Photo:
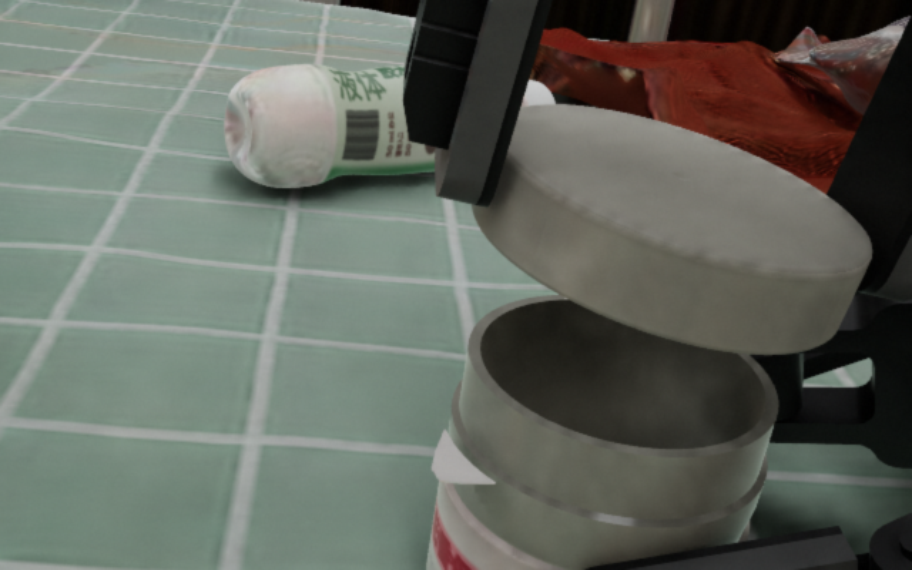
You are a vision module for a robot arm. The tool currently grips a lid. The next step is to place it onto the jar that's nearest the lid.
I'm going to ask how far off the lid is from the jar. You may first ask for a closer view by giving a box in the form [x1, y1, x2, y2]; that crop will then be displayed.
[352, 10, 912, 570]
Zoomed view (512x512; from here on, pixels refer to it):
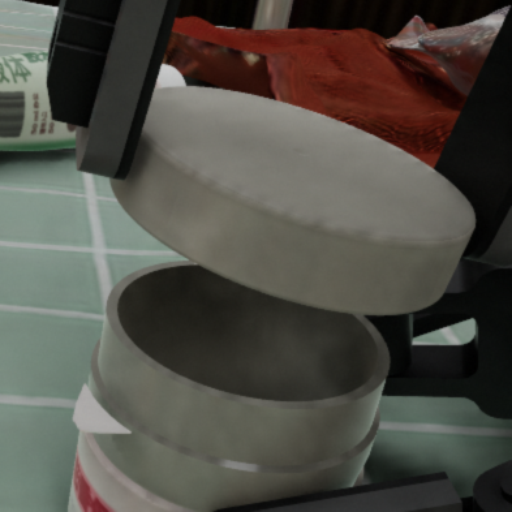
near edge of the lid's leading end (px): [259, 292]
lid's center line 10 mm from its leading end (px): [297, 161]
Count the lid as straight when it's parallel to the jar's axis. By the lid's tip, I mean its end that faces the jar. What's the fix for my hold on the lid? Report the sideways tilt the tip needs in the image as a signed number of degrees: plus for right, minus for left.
7°
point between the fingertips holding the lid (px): [293, 174]
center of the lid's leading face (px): [275, 220]
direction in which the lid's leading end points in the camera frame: [-0.25, 0.86, 0.44]
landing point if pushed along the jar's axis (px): [250, 324]
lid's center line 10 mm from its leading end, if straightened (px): [289, 159]
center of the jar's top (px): [246, 324]
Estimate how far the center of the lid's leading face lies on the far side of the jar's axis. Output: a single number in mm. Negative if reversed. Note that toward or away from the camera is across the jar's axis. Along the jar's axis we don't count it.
1
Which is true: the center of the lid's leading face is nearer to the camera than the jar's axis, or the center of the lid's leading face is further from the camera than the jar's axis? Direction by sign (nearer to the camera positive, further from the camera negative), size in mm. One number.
-1
